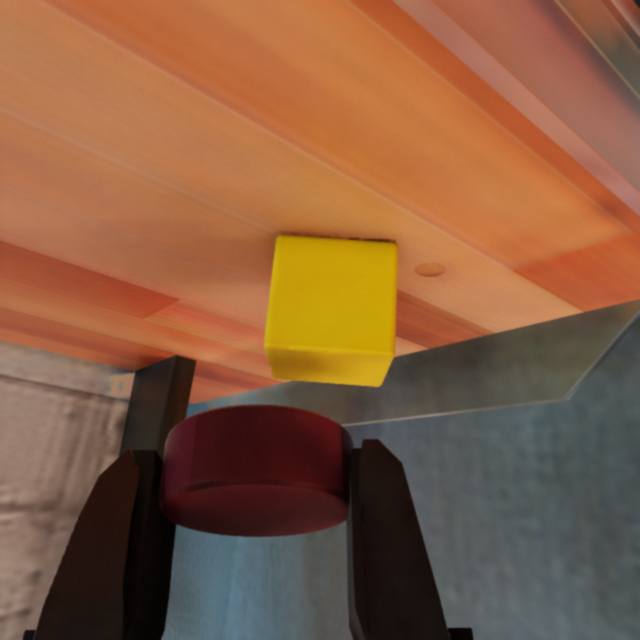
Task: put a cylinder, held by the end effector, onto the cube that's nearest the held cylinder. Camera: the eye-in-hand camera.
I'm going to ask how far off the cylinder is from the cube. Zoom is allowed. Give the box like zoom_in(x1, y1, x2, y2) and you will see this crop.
zoom_in(130, 230, 520, 620)
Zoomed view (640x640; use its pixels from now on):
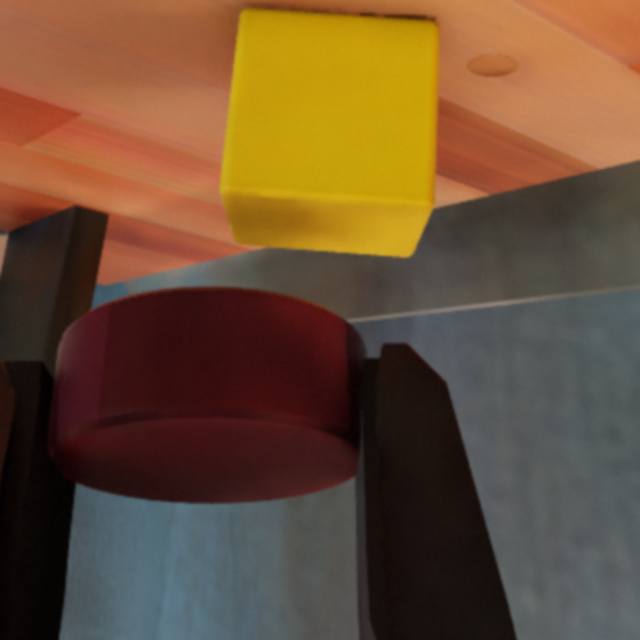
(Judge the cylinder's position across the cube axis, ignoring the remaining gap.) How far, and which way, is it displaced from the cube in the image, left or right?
14.2 mm left
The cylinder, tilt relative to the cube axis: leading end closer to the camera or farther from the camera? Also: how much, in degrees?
14 degrees farther
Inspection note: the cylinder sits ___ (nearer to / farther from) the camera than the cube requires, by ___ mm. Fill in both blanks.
Nearer to, 3.4 mm
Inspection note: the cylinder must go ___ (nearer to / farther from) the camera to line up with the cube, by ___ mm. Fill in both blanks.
Farther from, 3.4 mm
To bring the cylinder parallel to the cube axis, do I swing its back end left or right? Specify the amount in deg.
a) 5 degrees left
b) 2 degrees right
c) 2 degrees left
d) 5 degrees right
a
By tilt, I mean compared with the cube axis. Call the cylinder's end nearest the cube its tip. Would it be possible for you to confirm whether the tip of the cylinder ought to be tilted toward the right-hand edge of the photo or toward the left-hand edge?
It ought to be tilted toward the right-hand edge.
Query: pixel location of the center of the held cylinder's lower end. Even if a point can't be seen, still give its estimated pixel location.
x=215, y=346
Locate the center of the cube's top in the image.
x=324, y=229
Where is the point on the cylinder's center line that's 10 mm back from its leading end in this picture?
x=212, y=417
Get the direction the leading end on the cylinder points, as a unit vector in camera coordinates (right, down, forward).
[-0.02, -0.83, 0.56]
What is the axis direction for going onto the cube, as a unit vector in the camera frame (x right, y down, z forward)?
[0.08, -0.93, 0.35]
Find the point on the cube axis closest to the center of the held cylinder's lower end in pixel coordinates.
x=315, y=358
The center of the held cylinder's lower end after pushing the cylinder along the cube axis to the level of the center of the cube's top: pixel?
x=230, y=214
